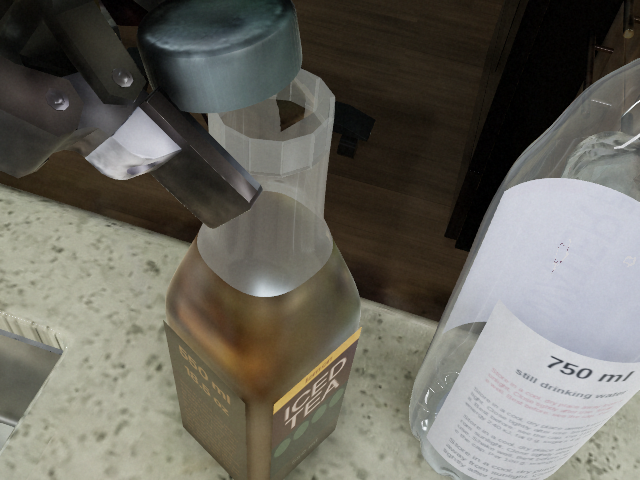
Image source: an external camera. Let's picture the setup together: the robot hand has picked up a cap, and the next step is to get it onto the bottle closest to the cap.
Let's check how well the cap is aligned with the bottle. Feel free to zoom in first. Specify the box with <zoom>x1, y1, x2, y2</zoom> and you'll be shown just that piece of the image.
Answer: <zoom>10, 0, 350, 340</zoom>
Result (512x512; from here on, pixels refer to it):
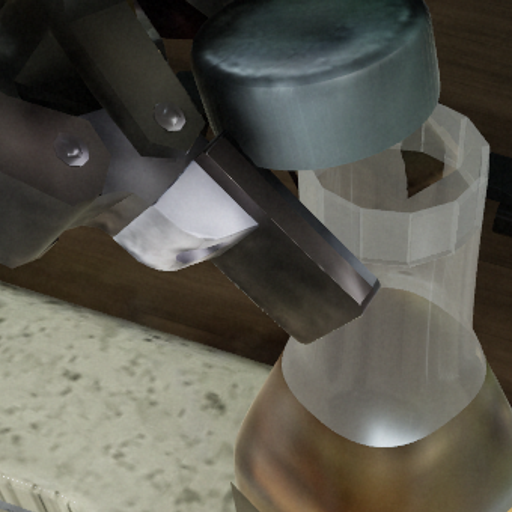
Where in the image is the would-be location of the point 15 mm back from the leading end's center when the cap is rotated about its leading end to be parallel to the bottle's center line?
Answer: x=324, y=29
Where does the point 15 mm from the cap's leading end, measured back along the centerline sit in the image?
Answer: x=306, y=25
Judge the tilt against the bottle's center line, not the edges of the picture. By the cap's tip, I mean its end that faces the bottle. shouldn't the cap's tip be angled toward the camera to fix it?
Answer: no
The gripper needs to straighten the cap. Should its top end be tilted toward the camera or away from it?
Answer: toward
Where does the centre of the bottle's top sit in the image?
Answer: x=395, y=152
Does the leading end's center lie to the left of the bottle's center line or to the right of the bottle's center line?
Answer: Left
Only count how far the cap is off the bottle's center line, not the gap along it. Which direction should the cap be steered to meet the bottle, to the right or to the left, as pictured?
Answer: It should be steered to the right.
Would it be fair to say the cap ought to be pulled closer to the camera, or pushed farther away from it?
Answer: pulled
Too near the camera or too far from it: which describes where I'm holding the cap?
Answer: Too far from it.
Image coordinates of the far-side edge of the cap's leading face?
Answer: x=331, y=47
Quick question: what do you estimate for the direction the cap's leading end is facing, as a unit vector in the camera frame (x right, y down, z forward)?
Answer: [0.12, 0.69, 0.71]
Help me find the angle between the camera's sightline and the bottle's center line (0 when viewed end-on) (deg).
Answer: 51°
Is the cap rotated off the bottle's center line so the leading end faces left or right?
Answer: Right
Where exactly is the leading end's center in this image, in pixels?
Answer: x=326, y=104
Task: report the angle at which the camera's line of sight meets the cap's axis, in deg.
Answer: 60°
